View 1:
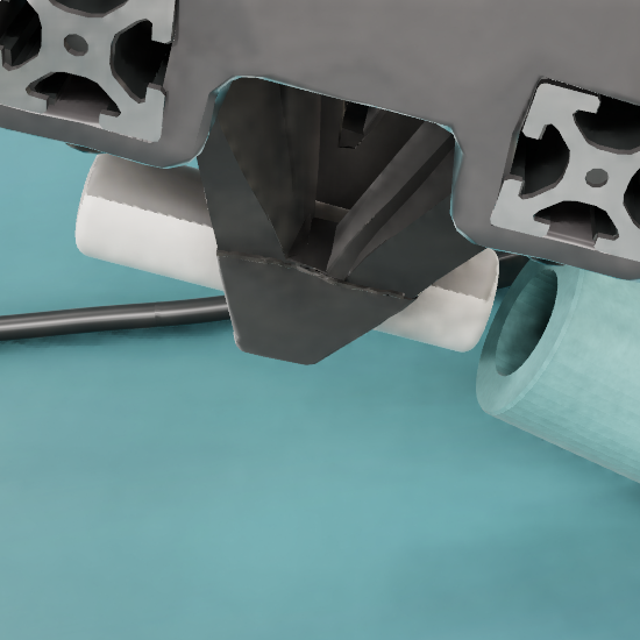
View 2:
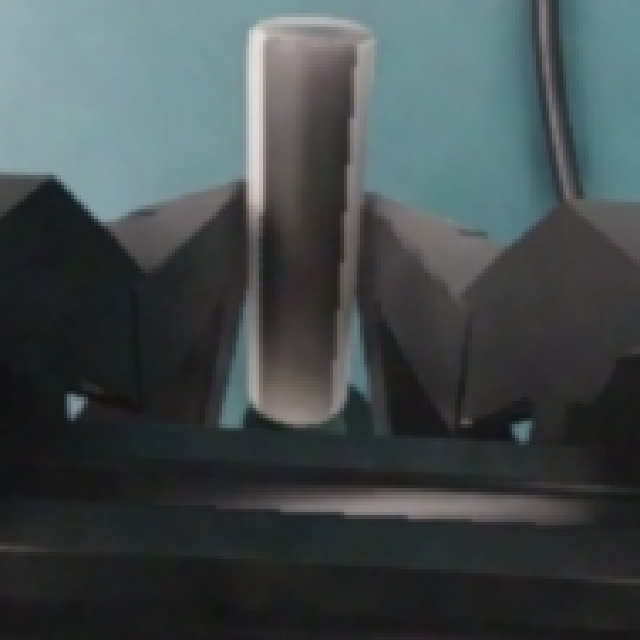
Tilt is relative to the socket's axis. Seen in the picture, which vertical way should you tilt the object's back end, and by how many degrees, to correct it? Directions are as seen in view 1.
Up, 11°
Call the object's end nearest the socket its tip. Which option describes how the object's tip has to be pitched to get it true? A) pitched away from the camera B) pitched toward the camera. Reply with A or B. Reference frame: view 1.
A
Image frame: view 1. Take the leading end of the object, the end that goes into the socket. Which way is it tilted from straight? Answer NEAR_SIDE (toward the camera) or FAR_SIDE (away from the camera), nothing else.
NEAR_SIDE
